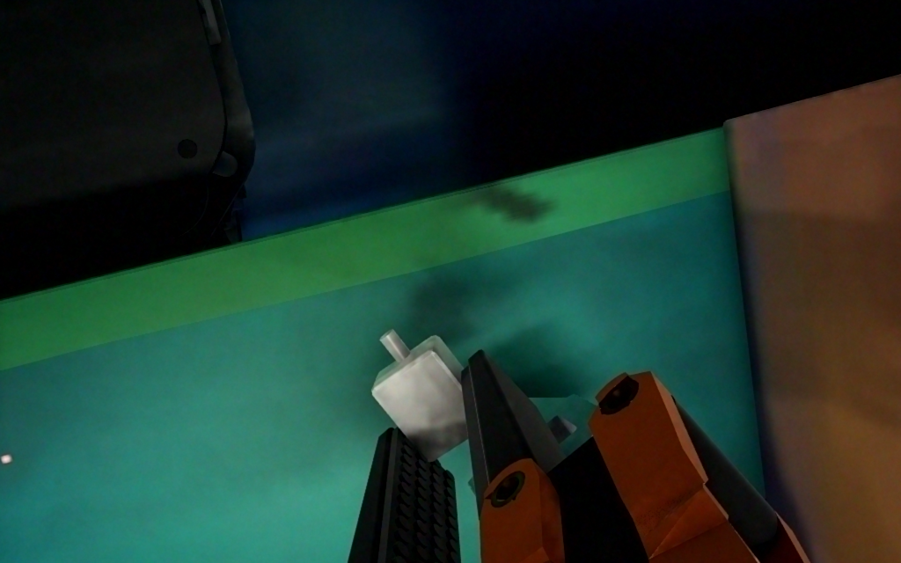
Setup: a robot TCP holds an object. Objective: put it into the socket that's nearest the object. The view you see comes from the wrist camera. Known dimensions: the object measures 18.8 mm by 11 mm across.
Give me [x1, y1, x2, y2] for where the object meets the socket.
[250, 140, 650, 540]
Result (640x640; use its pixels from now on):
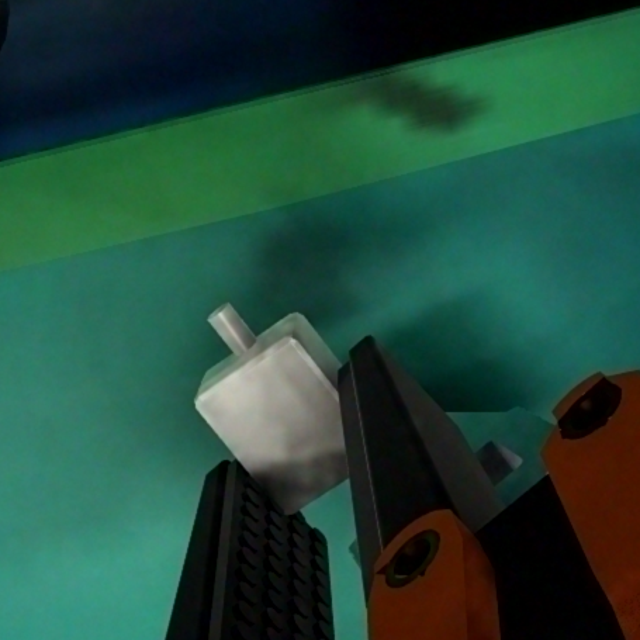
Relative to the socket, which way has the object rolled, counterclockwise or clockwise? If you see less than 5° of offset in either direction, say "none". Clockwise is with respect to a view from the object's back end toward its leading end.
Clockwise
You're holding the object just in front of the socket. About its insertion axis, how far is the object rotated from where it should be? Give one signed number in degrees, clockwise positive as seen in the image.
+19°
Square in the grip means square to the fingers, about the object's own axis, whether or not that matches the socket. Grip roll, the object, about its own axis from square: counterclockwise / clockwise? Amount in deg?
Clockwise, 5°
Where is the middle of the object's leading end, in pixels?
[338, 471]
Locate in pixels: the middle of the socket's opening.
[454, 494]
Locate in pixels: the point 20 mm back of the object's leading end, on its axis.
[257, 370]
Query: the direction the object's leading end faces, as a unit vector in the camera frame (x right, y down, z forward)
[0.60, 0.78, 0.17]
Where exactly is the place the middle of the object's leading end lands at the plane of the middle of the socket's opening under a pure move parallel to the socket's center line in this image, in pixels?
[396, 545]
